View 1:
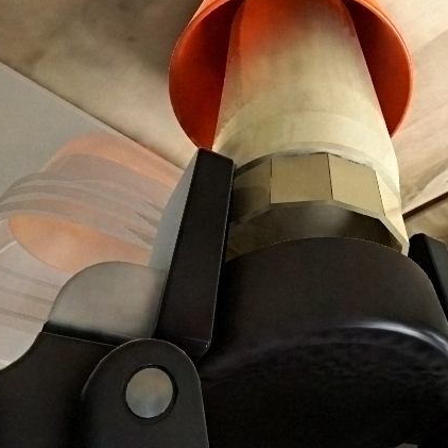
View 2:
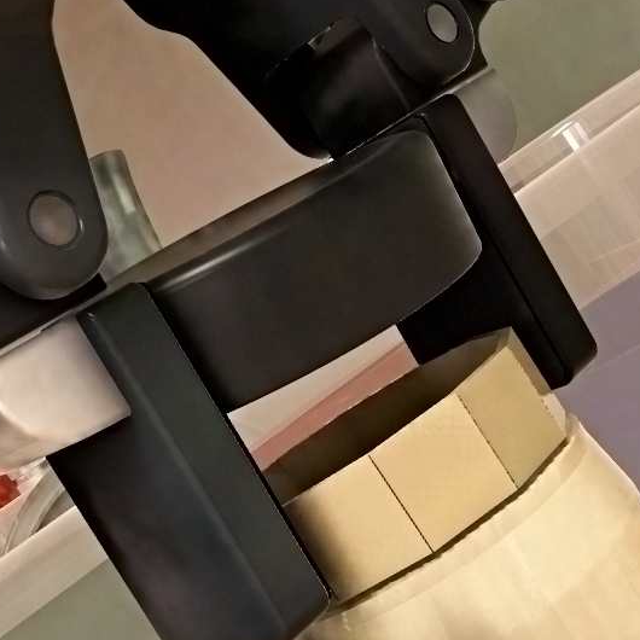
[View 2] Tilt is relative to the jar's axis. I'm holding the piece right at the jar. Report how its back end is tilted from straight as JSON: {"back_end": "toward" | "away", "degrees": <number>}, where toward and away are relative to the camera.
{"back_end": "toward", "degrees": 5}
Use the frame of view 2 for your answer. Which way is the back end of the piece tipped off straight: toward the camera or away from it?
The back end is tipped toward the camera.
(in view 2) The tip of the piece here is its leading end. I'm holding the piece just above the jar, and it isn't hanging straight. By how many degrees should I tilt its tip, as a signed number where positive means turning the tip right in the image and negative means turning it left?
5°
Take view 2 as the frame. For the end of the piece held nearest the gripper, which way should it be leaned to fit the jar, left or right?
left
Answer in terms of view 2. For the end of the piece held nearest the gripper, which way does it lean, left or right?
right
